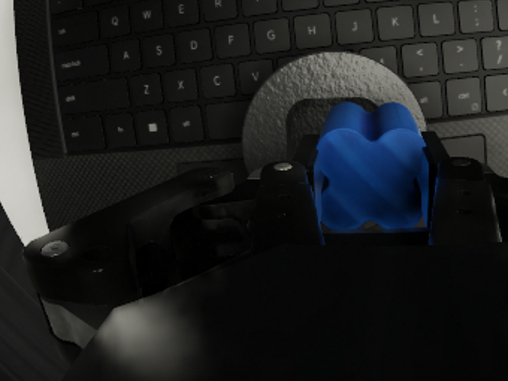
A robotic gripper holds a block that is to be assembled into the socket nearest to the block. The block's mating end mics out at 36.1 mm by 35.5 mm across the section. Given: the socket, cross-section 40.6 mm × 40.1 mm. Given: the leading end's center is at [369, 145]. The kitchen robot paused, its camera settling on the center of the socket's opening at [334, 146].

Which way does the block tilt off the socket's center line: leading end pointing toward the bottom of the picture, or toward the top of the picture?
up
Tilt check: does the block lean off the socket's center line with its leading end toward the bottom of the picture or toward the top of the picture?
up
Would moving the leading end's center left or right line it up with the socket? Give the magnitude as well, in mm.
left, 14 mm
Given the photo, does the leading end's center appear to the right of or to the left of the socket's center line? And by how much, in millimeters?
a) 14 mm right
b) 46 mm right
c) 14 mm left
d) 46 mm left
a
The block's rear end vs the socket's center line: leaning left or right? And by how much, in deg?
left, 1°
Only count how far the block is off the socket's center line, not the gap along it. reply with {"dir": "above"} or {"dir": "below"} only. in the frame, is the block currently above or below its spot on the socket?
{"dir": "above"}
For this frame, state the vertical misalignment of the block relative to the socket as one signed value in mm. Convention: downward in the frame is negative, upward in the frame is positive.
+1 mm
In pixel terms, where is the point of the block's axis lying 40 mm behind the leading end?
[371, 180]
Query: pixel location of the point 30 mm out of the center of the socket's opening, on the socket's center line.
[331, 164]
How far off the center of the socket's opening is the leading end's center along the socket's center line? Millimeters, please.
Can't tell exactly when looking along the axis: probably 1 to 21 mm. A look from the side would settle it.
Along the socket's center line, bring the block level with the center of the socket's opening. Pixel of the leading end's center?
[369, 143]
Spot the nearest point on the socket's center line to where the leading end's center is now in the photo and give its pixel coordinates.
[334, 148]
